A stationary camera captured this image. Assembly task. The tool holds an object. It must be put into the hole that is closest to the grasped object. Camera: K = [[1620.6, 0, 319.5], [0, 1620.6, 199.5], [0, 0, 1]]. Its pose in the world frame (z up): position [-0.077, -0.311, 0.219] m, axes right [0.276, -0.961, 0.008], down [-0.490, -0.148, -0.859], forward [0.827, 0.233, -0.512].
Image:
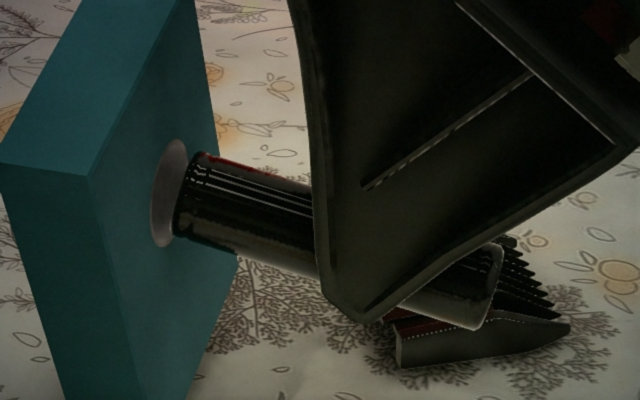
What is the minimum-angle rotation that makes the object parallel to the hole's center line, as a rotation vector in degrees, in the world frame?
[-14, 0, -6]
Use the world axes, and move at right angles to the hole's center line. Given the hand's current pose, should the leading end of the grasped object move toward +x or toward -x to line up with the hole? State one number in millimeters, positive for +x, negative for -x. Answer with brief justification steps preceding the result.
Move toward the bottom of the picture ≈ 0.7 mm, along [-0.53, 0.00, -0.85]
Move away from the viewer ≈ 1.8 mm, along [0.85, 0.00, -0.53]
x: 0.7 × -0.53 + 1.8 × 0.85 = 1.2 mm
So: +1.2
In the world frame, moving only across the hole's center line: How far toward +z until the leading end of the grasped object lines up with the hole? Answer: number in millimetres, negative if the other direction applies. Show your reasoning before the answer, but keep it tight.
Move toward the bottom of the picture ≈ 0.7 mm, along [-0.53, 0.00, -0.85]
Move away from the viewer ≈ 1.8 mm, along [0.85, 0.00, -0.53]
z: 0.7 × -0.85 + 1.8 × -0.53 = -1.5 mm
So: -1.5
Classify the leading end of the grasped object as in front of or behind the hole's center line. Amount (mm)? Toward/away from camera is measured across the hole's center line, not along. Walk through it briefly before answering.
Leading end at (182, 191), hole at (169, 193)
Gap along the axis ≈ 3.2 mm
Pushed straight in, it lands at (167, 189)
Its miss has a component of 2.8 px toward the viewer
Scale that way ≈ 1.56 px/mm
Offset = 2.8 / 1.56 = 1.8 mm
So: 1.8 mm in front
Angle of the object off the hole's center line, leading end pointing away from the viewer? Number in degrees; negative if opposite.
-13
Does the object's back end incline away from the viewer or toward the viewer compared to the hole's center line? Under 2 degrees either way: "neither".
away
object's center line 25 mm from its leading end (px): (297, 228)
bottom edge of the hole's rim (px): (162, 242)
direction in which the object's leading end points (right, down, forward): [-0.95, -0.30, 0.02]
